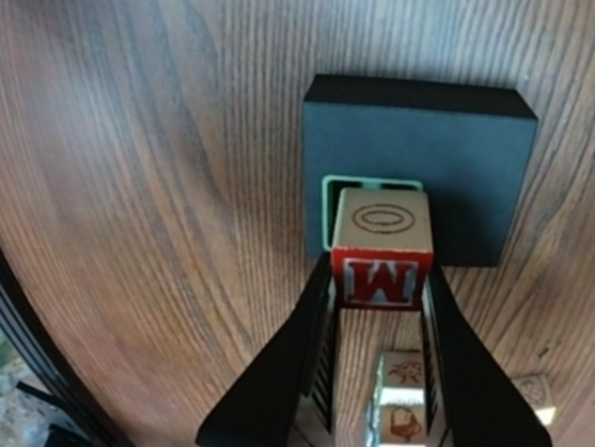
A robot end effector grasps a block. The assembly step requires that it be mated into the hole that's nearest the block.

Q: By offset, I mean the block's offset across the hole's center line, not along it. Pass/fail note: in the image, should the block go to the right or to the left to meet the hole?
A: To the left
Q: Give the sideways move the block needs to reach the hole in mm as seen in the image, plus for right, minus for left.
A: -4.6 mm
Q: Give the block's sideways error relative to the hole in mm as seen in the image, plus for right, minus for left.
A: +4.6 mm
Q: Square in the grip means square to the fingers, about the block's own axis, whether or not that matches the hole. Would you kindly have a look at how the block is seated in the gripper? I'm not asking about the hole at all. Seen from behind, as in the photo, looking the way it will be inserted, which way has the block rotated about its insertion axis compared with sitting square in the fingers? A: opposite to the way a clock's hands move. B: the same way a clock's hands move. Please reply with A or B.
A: B
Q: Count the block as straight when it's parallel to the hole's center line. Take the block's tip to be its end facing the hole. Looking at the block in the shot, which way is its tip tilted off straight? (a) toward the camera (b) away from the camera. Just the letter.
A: a
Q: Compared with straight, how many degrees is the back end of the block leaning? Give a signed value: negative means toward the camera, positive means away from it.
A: +4°
